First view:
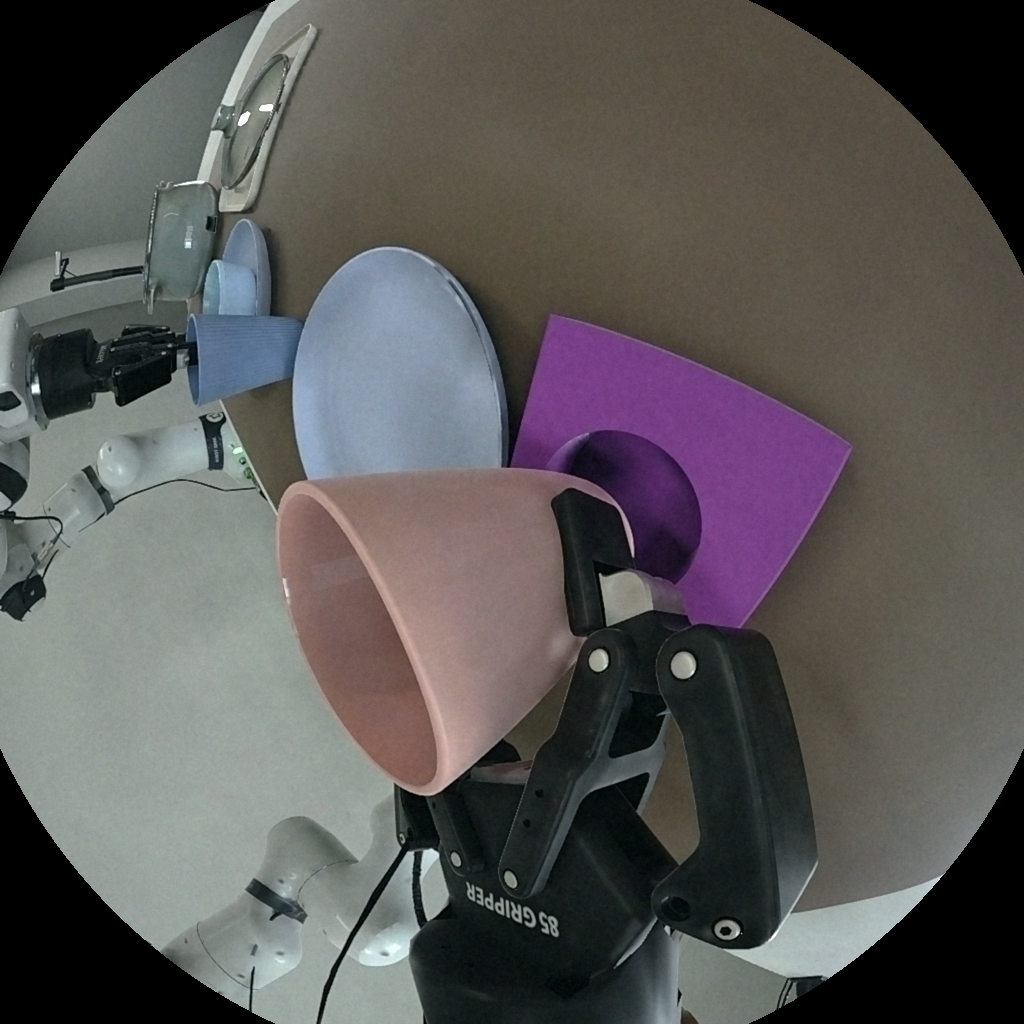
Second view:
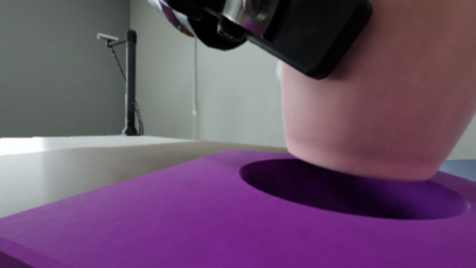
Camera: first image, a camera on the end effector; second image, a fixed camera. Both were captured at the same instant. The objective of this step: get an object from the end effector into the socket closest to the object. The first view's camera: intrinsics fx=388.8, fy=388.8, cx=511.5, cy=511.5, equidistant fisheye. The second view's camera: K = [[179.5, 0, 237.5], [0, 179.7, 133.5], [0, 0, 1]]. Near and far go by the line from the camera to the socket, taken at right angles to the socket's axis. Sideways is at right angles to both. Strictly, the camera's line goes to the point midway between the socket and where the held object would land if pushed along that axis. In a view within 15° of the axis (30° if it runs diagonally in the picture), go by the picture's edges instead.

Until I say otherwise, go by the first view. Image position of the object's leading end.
(573, 542)
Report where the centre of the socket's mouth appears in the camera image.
(612, 520)
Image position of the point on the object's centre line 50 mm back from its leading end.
(487, 584)
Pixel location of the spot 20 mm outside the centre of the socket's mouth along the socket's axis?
(590, 539)
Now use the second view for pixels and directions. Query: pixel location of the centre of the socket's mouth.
(326, 174)
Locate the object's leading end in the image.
(346, 159)
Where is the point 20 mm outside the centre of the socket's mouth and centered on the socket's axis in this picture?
(328, 123)
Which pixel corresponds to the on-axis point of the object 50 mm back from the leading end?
(368, 43)
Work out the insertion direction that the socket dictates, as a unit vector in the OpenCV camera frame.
[-0.02, 1.00, 0.04]
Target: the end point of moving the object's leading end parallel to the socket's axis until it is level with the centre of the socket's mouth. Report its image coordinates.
(346, 168)
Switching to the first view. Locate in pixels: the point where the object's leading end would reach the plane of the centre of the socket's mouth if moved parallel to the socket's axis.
(578, 539)
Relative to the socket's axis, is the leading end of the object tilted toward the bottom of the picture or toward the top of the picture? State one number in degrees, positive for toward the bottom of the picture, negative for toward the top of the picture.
7
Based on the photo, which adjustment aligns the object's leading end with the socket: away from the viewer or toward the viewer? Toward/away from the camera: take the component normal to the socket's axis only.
Toward
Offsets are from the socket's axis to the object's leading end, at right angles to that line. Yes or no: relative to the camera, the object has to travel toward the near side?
Yes
